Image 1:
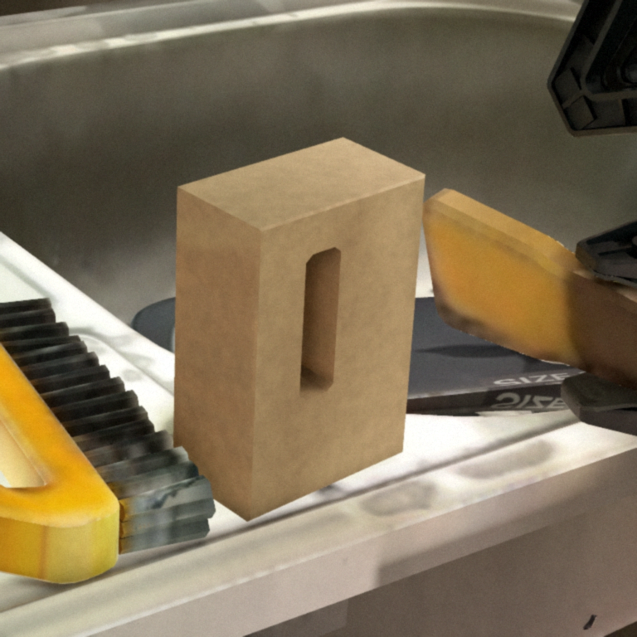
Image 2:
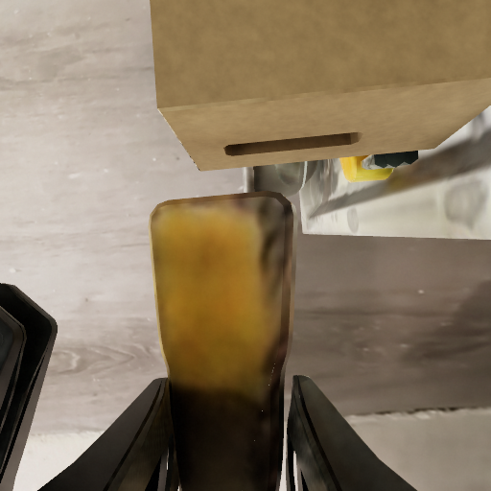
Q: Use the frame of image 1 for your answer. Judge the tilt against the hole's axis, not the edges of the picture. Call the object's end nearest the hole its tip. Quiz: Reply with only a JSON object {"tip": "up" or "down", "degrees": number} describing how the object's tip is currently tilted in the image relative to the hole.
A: {"tip": "down", "degrees": 2}

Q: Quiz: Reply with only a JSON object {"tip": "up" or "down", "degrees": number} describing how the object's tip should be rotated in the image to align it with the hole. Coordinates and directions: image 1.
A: {"tip": "up", "degrees": 2}

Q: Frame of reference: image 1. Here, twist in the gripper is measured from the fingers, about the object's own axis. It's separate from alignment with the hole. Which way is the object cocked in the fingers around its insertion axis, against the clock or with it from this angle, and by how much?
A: Against the clock, 18°

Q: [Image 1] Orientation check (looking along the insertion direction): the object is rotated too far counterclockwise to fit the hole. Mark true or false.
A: True

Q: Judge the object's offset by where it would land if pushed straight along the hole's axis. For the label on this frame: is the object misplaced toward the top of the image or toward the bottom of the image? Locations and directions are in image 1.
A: Top

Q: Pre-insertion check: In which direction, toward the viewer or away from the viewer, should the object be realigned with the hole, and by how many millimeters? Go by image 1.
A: Toward the viewer, 5 mm
